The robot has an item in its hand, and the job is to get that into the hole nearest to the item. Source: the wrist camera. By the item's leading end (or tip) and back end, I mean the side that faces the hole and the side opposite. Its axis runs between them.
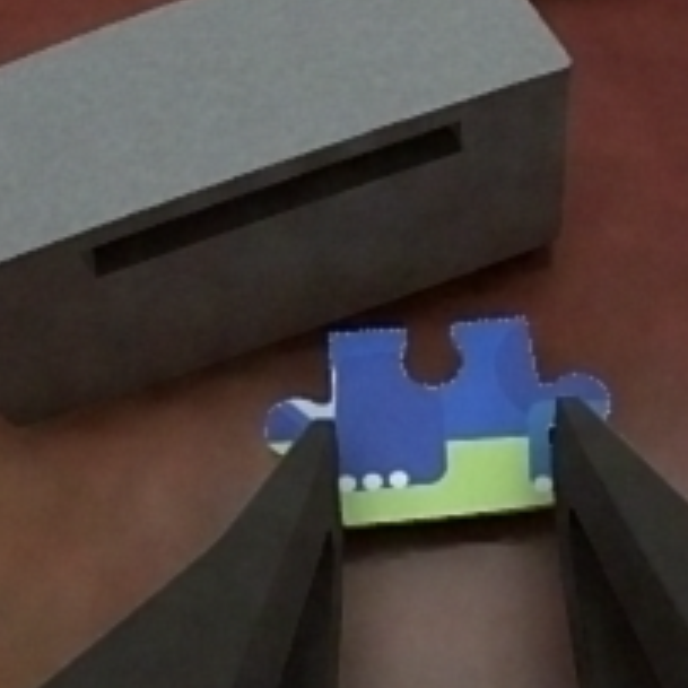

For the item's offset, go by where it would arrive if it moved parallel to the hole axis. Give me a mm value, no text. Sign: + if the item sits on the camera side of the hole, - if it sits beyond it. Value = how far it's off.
-27.1
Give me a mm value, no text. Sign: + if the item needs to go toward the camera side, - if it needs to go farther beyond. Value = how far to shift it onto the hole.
27.1
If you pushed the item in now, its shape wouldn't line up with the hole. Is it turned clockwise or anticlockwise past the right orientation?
It's turned clockwise past it.
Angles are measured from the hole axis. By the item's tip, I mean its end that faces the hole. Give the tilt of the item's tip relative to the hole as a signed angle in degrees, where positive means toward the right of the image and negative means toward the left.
+14°
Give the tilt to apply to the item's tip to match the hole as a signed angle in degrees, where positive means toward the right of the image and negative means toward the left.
-14°
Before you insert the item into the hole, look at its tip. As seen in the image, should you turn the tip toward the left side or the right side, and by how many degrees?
The left side, 14 degrees
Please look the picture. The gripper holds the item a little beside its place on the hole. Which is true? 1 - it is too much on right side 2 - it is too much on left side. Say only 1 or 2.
1
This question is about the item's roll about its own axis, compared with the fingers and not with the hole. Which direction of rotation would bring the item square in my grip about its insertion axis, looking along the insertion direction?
Counterclockwise
